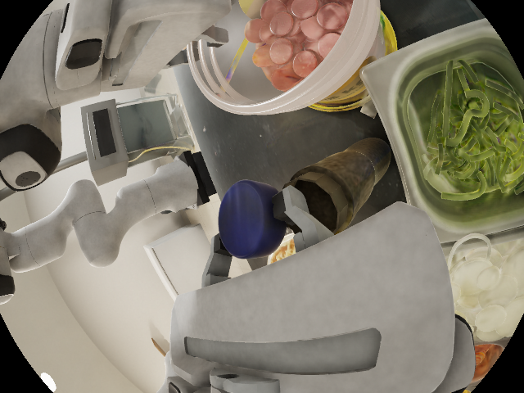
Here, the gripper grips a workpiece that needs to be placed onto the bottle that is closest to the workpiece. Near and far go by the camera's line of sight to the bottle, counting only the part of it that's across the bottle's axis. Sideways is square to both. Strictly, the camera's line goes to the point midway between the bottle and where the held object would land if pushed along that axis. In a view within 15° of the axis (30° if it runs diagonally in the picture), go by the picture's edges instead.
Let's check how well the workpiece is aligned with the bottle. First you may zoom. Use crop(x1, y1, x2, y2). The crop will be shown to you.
crop(190, 100, 390, 300)
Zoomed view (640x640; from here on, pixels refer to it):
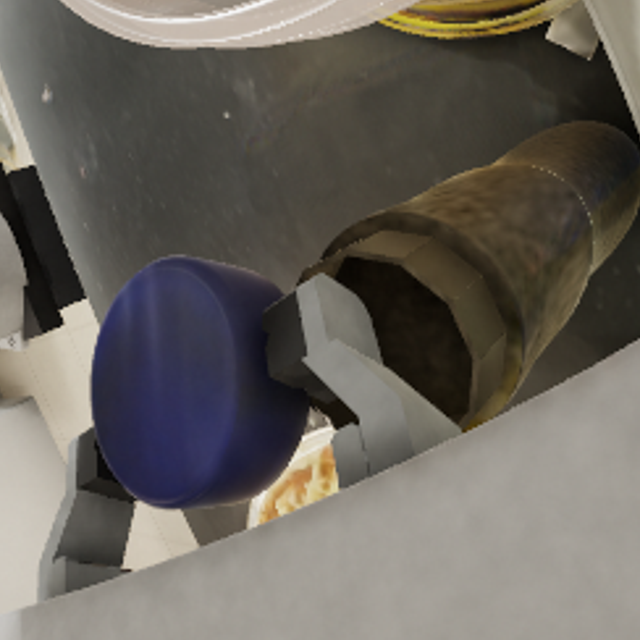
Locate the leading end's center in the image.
(220, 385)
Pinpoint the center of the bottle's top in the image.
(373, 360)
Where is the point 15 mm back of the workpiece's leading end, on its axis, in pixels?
(171, 382)
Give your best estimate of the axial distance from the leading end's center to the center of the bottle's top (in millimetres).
15.6
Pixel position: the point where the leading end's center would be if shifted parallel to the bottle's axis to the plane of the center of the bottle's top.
(261, 359)
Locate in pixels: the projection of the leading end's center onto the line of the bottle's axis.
(334, 391)
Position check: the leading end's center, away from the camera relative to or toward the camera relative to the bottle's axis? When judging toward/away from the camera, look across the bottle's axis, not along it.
Away
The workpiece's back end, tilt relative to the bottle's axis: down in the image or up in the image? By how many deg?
23.9 deg up
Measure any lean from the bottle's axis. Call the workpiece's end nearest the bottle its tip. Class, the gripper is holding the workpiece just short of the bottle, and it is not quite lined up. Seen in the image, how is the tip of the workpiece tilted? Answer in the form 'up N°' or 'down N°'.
down 23.9°
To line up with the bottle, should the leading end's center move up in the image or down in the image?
Down
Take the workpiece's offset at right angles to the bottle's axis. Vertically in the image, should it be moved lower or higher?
Lower
